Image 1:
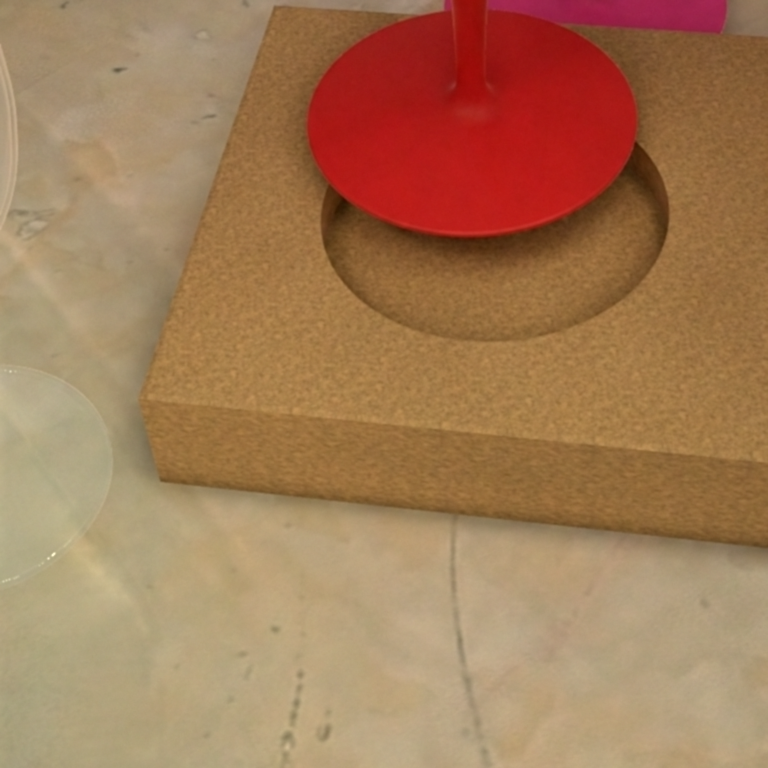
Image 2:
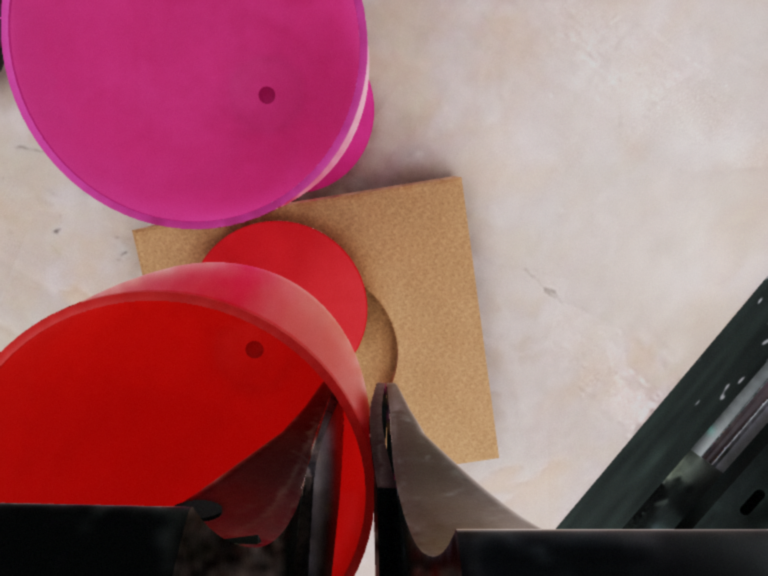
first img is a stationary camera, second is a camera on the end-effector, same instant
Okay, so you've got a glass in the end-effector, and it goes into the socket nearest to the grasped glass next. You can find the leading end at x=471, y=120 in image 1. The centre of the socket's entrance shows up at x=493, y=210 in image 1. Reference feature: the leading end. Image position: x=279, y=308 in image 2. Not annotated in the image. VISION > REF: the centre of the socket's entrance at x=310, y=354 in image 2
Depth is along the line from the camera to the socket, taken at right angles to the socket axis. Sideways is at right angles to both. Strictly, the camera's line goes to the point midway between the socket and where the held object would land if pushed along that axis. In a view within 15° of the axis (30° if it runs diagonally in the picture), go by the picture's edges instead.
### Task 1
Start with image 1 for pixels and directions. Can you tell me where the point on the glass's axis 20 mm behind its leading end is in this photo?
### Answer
x=470, y=56
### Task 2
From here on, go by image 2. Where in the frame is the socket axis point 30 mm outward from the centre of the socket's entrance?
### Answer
x=302, y=375
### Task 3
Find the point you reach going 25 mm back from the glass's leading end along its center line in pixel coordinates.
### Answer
x=271, y=322
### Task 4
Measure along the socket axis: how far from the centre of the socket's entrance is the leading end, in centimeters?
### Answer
0.53 cm
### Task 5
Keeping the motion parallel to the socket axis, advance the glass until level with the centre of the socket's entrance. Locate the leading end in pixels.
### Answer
x=281, y=306
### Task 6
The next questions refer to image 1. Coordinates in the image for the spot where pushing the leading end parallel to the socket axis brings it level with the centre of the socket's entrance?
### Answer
x=472, y=136
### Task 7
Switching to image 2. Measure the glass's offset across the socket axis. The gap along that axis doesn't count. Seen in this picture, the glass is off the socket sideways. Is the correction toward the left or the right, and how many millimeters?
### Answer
Toward the right, 22.3 mm
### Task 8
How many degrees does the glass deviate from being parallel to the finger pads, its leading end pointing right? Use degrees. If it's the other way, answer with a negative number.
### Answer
-1
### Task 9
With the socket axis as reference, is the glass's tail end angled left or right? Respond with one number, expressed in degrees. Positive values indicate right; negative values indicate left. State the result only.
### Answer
1
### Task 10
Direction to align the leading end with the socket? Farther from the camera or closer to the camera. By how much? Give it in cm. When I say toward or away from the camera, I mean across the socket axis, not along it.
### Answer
1.39 cm farther
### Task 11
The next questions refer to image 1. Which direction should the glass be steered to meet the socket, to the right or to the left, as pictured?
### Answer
It should be steered to the right.
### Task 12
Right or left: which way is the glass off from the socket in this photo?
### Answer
It's off to the left.
